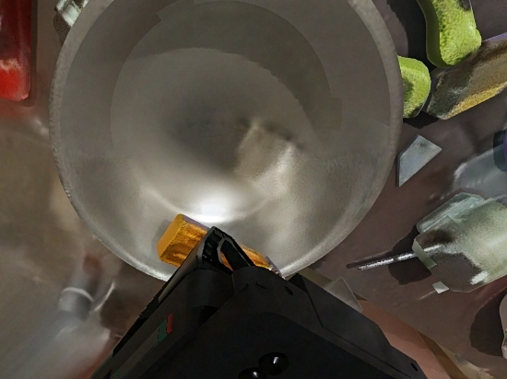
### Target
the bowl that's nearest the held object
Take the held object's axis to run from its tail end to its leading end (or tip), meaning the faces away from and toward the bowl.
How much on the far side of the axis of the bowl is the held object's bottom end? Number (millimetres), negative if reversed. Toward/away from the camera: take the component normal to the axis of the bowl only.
45
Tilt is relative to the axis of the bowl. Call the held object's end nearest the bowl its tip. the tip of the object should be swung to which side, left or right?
right
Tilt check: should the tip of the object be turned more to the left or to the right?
right
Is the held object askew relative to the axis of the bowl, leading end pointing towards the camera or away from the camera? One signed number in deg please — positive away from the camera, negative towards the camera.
-3
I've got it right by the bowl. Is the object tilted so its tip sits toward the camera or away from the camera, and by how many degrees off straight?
Tip toward the camera, 3°
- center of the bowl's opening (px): (220, 174)
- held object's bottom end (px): (225, 256)
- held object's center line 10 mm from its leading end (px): (231, 268)
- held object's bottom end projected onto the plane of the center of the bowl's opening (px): (225, 244)
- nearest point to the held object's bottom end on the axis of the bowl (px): (221, 185)
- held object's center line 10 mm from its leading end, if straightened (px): (226, 268)
